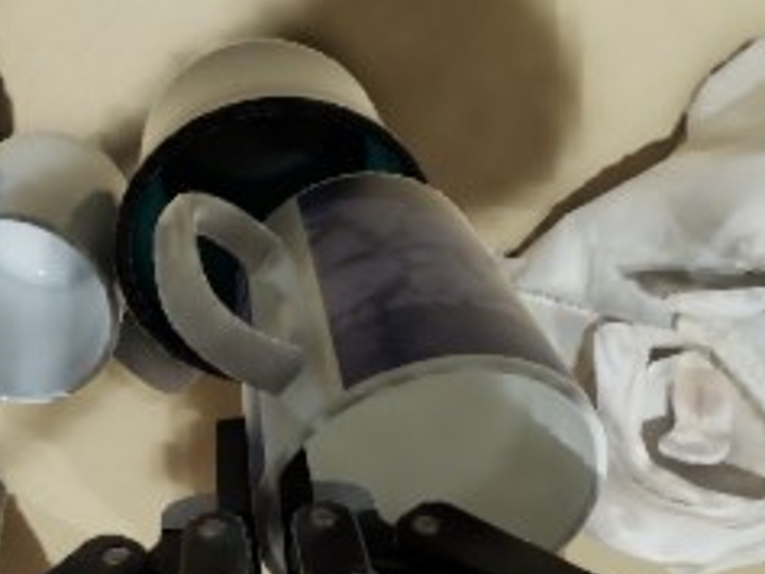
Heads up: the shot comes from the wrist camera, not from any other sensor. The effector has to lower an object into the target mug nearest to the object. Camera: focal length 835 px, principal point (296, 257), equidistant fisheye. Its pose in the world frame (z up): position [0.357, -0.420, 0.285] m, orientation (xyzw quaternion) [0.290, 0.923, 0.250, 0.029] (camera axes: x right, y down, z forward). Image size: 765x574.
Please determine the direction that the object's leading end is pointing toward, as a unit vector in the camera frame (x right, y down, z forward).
[-0.11, -0.47, 0.88]
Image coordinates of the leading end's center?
(360, 288)
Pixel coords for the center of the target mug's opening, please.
(279, 257)
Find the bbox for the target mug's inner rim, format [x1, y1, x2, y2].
[127, 114, 427, 377]
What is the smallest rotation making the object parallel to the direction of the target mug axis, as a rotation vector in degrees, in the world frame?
[0, 1, 0]
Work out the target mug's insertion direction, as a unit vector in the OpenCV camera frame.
[-0.09, -0.48, 0.87]
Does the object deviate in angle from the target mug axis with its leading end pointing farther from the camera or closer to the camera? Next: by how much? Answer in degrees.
0°
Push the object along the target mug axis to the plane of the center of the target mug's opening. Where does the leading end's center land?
(352, 261)
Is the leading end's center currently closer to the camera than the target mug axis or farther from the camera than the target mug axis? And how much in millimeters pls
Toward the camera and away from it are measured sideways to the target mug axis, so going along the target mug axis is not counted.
7.4 mm farther
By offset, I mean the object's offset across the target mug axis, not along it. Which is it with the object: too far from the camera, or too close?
Too far from the camera, 7.4 mm.
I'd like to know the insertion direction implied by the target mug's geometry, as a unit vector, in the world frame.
[0.00, 0.00, -1.00]
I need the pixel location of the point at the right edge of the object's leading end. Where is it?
(480, 258)
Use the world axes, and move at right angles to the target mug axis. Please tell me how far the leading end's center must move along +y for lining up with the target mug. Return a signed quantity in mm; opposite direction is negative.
-14.9
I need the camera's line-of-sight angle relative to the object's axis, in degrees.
32
